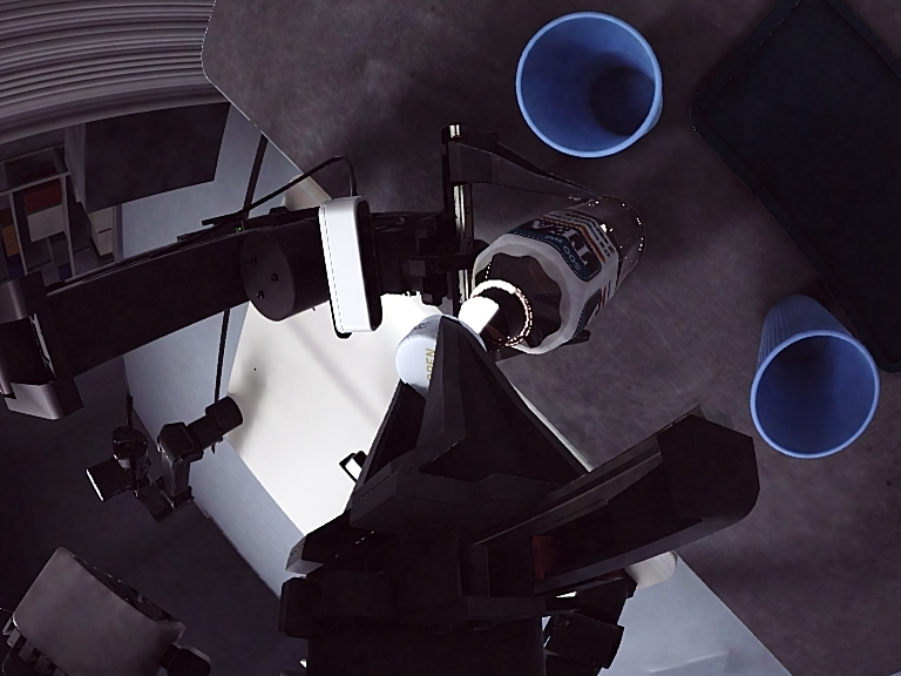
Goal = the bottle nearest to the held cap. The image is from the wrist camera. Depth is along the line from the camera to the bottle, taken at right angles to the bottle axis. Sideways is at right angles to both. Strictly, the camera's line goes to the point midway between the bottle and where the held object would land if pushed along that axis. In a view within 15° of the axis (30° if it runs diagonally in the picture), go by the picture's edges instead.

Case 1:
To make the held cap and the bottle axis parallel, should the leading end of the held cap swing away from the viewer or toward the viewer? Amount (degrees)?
2° toward

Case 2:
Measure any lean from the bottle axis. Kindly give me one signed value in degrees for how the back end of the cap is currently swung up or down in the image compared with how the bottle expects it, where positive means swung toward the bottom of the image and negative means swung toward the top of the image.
+10°

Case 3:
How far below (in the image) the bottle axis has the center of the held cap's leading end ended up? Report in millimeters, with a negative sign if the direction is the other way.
0.4
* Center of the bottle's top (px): (483, 324)
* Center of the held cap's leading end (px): (449, 350)
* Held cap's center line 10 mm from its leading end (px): (437, 364)
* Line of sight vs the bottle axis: 37°
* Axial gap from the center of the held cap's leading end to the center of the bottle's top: 25.2 mm
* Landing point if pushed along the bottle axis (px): (483, 325)
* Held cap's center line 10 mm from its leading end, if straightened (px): (434, 361)
